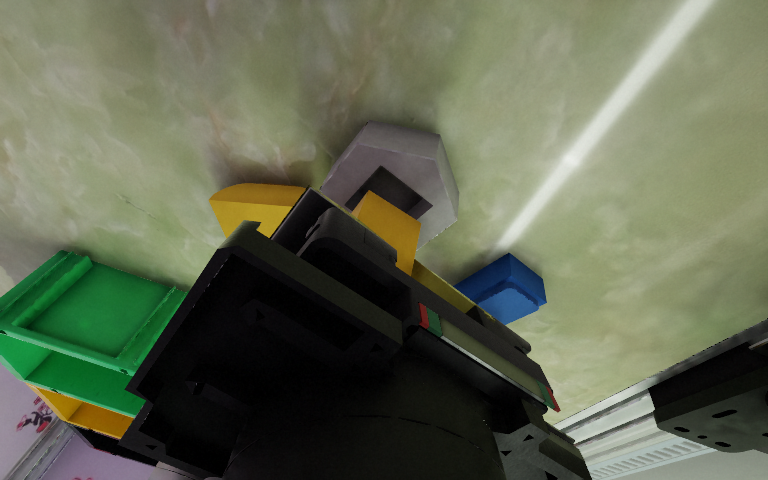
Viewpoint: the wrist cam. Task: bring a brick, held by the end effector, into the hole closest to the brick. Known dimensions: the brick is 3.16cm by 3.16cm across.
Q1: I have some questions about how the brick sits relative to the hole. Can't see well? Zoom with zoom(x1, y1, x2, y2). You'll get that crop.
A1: zoom(290, 120, 470, 300)
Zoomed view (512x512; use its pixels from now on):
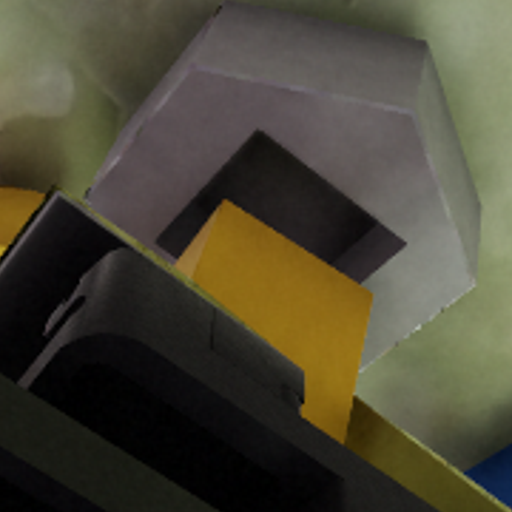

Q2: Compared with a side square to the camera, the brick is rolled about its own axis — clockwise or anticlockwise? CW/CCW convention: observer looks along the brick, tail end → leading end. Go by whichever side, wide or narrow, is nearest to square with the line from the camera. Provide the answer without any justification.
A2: Clockwise

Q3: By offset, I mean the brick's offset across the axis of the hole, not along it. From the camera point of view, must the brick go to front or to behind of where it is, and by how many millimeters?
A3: To front, 12.1 mm

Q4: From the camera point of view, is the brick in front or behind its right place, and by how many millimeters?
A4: Behind, 12.1 mm

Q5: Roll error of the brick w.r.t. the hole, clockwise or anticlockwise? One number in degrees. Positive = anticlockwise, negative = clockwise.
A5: 5

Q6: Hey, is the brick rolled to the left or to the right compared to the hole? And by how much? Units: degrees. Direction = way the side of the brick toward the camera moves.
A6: Left, 5 degrees

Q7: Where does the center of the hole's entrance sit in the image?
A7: (276, 243)

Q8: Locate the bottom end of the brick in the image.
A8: (255, 299)

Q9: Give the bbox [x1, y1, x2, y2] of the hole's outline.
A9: [152, 127, 408, 340]

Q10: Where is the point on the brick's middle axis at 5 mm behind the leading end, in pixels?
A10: (249, 317)

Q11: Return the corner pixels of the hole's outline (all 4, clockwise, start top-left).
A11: (258, 127), (408, 244), (292, 340), (152, 242)

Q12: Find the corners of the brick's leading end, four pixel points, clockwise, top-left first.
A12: (224, 198), (375, 293), (281, 387), (143, 305)

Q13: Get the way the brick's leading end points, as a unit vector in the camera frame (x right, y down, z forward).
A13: [0.20, -0.66, 0.72]

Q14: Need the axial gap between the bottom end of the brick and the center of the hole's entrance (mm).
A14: 2.6 mm

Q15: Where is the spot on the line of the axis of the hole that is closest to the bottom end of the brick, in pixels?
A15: (273, 251)

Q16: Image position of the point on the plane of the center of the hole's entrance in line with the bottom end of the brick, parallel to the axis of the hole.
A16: (257, 291)

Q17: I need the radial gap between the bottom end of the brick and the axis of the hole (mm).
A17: 12.1 mm
